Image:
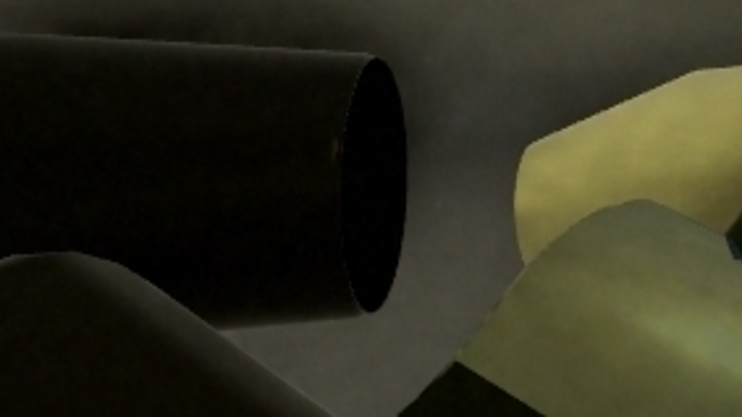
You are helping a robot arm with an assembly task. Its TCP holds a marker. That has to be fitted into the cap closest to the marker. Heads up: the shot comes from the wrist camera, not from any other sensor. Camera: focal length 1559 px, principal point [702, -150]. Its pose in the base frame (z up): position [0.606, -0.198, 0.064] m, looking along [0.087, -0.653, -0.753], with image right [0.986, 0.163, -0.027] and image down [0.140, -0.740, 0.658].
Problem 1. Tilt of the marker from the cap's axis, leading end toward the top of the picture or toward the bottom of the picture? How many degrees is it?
down, 3 degrees
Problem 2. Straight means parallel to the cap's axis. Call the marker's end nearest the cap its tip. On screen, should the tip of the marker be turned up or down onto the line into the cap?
up
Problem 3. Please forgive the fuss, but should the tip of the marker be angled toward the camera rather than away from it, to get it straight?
Yes
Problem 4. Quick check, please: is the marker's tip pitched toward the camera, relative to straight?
No
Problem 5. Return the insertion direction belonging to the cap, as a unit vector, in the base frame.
[-0.97, -0.22, 0.00]
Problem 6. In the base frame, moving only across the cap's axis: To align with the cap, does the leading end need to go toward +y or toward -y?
+y
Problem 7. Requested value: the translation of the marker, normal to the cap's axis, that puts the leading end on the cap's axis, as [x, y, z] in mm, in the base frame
[-0.2, 1.0, -1.5]
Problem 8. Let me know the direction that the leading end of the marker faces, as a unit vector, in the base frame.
[-0.92, -0.40, -0.06]
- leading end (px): [540, 212]
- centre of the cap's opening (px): [370, 183]
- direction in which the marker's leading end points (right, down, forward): [-0.97, 0.12, 0.23]
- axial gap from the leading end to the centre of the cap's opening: 9.9 mm
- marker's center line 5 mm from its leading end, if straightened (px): [626, 211]
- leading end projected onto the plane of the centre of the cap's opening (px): [369, 215]
